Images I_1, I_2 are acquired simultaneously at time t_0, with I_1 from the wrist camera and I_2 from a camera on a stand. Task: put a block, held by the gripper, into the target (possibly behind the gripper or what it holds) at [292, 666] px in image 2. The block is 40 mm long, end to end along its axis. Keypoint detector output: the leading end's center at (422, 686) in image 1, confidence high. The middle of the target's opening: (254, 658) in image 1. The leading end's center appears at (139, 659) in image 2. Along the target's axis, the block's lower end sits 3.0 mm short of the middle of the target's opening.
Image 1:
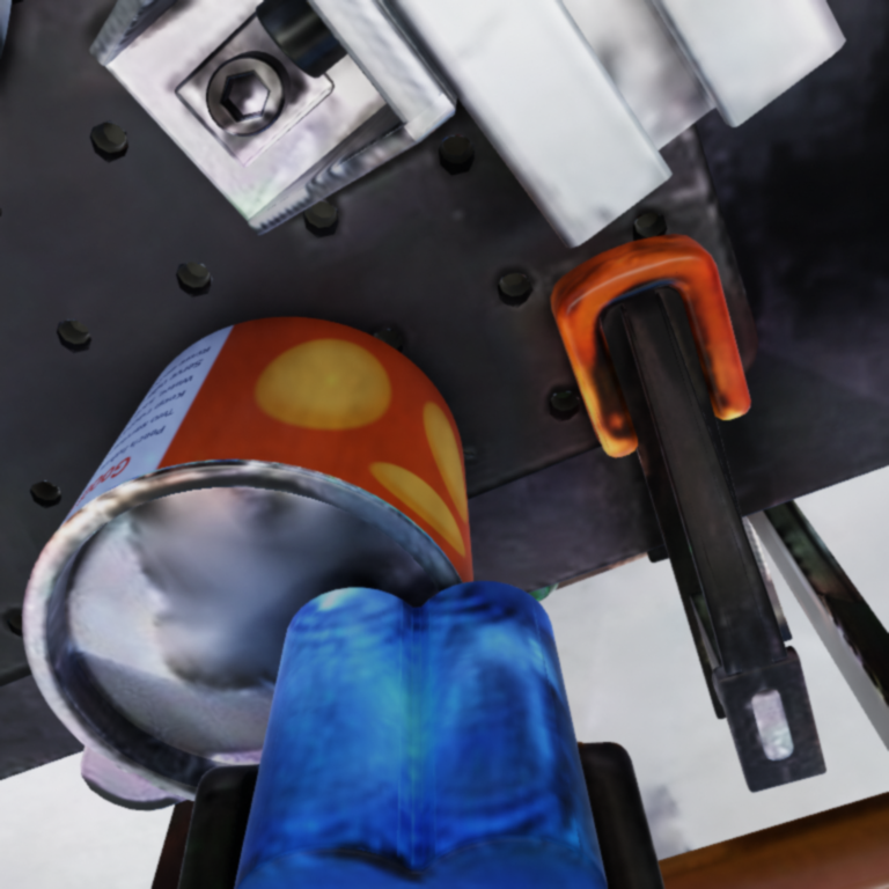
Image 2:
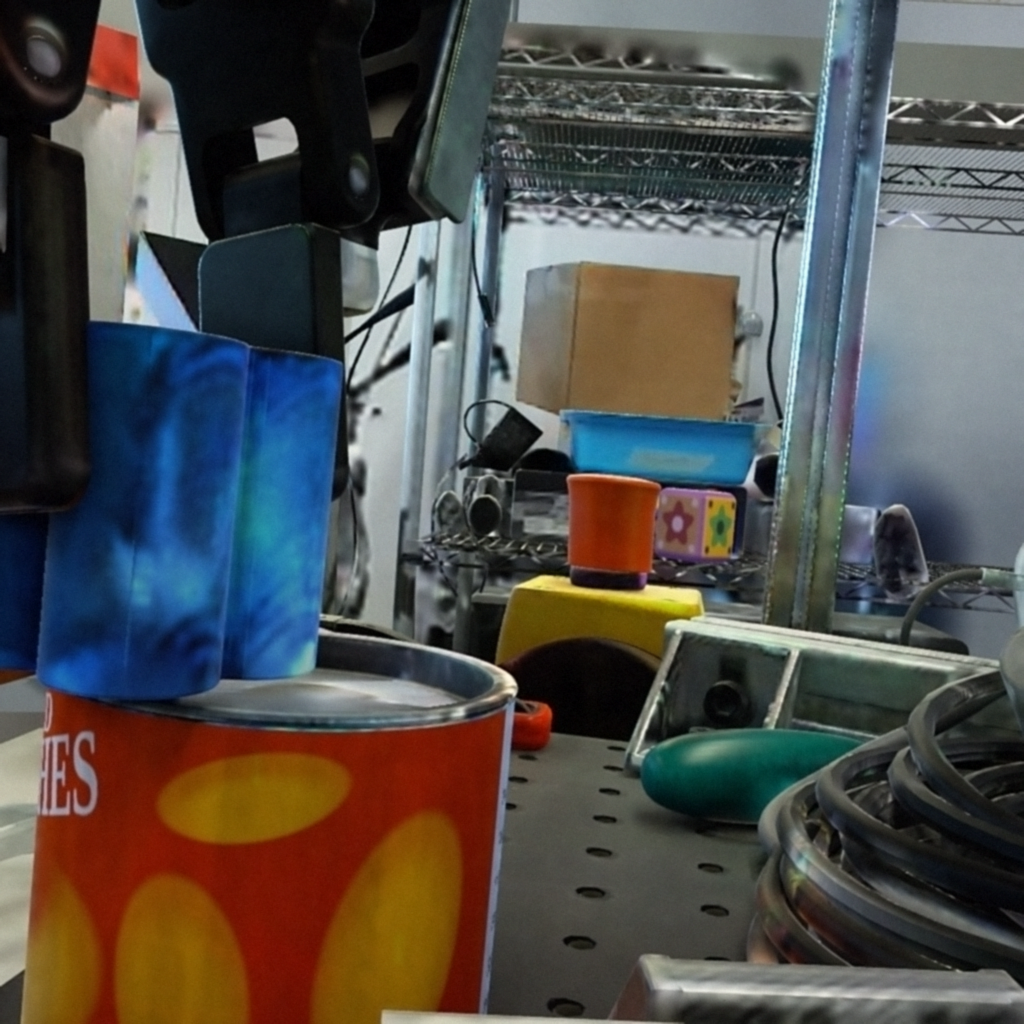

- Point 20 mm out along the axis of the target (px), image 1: (228, 772)
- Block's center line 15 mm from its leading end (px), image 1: (423, 770)
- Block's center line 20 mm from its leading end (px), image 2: (152, 501)
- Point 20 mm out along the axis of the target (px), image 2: (302, 527)
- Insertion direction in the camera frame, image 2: [-0.08, 1.00, 0.04]
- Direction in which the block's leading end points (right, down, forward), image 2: [-0.10, 0.99, 0.05]
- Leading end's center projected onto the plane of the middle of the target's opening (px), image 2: (137, 682)
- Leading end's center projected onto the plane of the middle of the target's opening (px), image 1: (422, 671)
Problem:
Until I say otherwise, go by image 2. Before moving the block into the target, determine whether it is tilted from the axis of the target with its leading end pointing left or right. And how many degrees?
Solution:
1° left
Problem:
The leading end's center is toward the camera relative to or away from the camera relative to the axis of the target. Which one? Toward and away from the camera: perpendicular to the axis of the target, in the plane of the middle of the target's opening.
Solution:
Toward
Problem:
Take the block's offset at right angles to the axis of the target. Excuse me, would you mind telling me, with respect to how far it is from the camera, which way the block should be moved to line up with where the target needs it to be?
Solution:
Farther from the camera
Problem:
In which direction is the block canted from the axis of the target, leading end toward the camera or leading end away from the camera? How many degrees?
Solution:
1° away
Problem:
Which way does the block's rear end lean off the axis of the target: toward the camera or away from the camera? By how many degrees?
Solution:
1° toward
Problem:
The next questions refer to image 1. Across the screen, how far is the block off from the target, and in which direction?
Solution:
24.2 mm to the right
